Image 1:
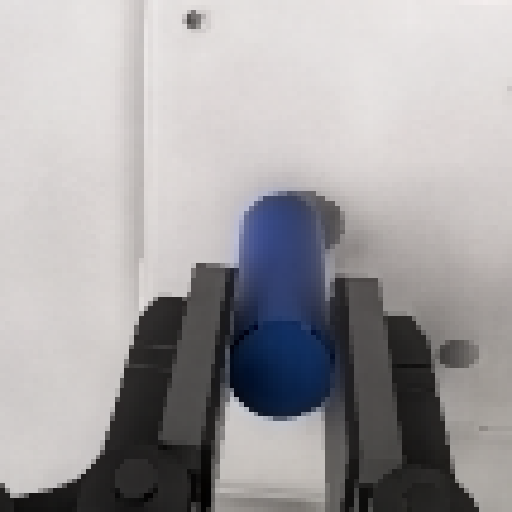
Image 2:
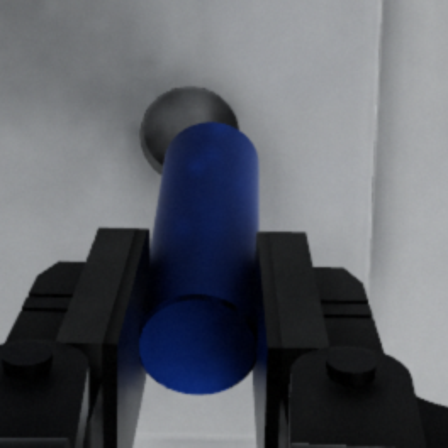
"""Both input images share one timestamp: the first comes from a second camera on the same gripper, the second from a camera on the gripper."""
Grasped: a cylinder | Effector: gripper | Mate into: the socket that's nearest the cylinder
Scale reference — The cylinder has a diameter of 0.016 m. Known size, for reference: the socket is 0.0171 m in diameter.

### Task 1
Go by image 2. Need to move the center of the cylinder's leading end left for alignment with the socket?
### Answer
Yes
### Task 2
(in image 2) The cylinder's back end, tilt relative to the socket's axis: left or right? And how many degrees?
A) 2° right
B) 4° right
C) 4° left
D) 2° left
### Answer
D
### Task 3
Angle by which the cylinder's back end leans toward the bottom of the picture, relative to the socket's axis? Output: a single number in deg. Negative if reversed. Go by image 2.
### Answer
+18
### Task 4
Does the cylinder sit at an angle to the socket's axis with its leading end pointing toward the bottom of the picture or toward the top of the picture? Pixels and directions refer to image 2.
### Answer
Up
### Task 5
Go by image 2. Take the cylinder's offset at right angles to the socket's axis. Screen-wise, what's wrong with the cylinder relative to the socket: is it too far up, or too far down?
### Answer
It's too far down on the screen.
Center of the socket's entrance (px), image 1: (301, 225)
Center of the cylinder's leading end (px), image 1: (281, 231)
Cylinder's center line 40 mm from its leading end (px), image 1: (280, 338)
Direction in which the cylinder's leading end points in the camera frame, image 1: [0.01, -0.18, 0.98]
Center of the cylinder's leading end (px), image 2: (211, 163)
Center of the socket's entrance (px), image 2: (189, 135)
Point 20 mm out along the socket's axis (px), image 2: (185, 157)
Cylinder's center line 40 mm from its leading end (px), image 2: (200, 305)
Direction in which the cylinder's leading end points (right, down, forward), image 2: [0.01, -0.39, 0.92]
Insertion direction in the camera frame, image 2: [-0.02, -0.09, 1.00]
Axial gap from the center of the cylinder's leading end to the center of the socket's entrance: 6.4 mm
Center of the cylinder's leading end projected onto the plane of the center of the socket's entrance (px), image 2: (212, 155)
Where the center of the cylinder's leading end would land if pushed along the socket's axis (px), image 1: (282, 209)
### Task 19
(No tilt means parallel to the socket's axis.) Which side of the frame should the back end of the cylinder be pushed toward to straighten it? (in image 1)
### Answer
Left
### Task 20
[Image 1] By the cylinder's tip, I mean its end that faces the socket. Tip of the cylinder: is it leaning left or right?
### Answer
Left.
